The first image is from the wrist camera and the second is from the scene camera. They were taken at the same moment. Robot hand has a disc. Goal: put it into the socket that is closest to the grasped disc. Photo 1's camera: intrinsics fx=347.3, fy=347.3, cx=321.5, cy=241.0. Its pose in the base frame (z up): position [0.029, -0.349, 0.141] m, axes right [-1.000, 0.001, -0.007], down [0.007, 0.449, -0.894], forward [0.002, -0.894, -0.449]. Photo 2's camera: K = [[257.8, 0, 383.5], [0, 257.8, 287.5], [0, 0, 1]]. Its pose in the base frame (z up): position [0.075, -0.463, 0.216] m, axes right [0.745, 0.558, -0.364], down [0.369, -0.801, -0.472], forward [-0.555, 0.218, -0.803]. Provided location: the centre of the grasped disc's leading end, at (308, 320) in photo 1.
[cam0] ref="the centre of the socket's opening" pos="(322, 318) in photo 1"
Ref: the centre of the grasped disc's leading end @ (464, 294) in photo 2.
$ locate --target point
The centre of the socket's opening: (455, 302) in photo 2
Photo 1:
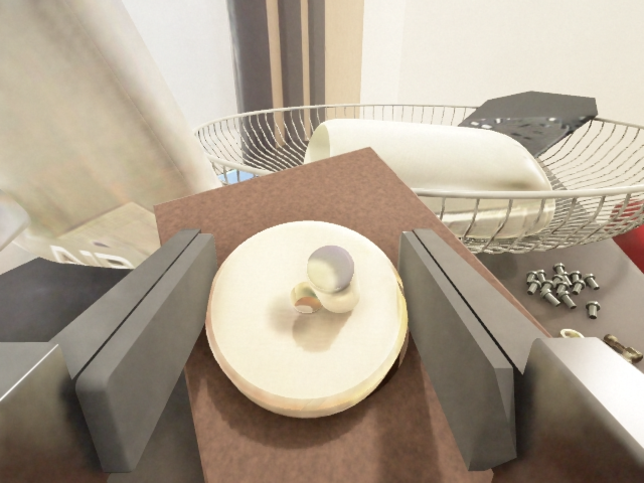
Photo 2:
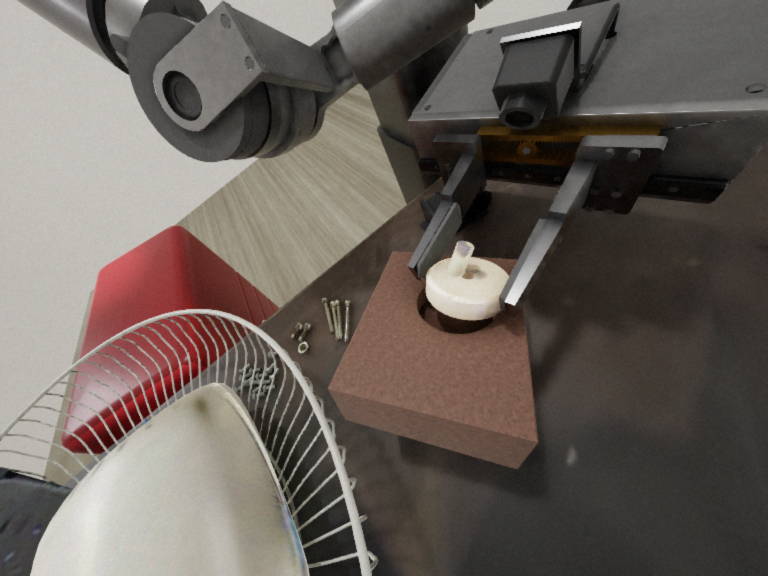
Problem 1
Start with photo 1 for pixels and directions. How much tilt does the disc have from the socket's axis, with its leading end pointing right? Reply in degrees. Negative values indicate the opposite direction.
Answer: -1

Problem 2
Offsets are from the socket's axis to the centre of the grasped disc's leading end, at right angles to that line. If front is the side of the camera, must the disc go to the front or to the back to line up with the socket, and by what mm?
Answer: To the back, 3 mm.

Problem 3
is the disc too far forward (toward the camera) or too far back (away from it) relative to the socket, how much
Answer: too far forward, 3 mm

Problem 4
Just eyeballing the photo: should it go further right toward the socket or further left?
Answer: It should go further right.

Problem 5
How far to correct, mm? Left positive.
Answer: -3 mm

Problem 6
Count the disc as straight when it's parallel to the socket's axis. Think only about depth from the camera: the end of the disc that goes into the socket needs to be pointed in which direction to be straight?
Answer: Toward the camera

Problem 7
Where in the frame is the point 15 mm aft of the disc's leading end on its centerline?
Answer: (307, 290)

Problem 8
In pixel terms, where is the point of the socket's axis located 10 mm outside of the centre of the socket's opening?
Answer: (322, 296)

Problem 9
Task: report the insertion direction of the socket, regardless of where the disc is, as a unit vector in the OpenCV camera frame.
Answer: [0.01, 0.66, 0.75]

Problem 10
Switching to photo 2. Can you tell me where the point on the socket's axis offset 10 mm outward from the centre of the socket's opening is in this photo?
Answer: (456, 289)

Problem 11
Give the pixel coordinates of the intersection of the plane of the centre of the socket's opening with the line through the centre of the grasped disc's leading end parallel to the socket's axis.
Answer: (464, 301)

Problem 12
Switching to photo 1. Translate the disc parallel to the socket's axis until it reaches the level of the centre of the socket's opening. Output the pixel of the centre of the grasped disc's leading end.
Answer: (308, 330)
